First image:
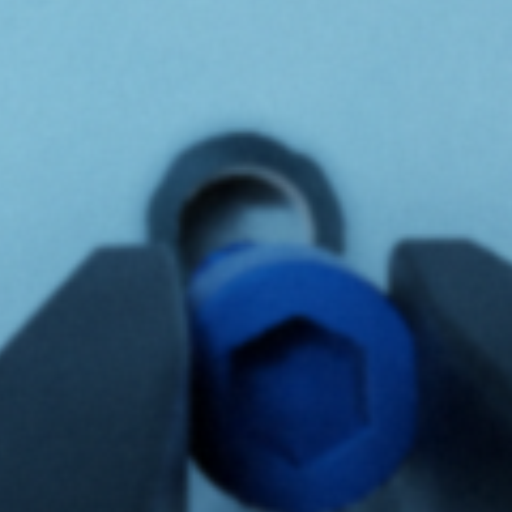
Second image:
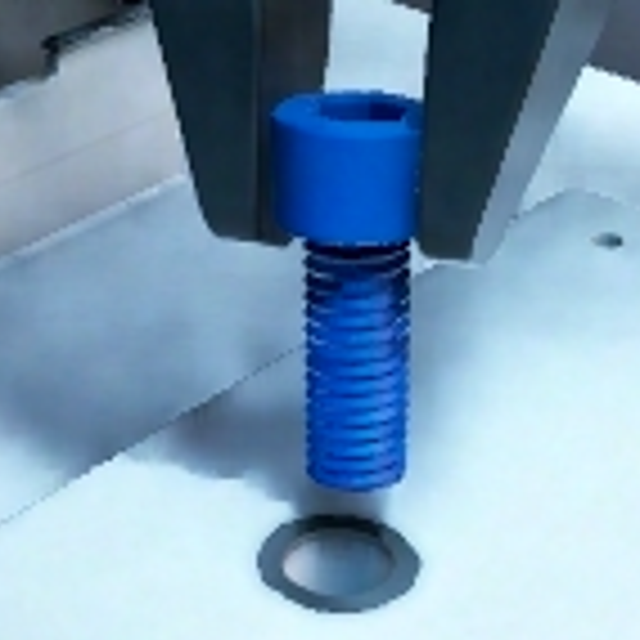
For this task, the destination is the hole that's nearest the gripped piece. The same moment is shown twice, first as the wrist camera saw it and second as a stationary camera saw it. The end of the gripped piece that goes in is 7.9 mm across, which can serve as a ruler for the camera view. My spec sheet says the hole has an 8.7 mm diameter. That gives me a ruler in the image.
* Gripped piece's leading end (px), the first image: (248, 305)
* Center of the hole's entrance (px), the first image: (245, 232)
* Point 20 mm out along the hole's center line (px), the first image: (253, 216)
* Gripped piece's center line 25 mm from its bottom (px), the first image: (292, 379)
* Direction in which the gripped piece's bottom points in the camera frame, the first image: [0.01, 0.04, 1.00]
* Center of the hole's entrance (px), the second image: (338, 561)
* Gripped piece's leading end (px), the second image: (356, 473)
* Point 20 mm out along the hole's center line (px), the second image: (343, 335)
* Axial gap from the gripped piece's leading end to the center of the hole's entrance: 5.3 mm
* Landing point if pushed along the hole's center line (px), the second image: (354, 528)
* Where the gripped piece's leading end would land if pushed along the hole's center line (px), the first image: (247, 305)
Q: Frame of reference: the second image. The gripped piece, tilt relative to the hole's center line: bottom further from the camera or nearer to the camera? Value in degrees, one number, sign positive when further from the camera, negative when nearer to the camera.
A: -9.4
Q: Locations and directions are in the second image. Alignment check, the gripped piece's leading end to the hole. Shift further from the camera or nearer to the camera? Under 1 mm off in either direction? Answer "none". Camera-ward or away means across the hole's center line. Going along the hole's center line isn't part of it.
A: Nearer
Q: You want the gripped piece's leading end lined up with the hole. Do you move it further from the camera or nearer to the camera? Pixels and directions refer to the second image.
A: Nearer
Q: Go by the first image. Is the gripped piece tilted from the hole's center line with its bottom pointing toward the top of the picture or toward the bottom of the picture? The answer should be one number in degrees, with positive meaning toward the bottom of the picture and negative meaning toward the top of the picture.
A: -8.8
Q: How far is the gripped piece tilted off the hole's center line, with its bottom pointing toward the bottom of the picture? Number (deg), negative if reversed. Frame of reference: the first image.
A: -8.8
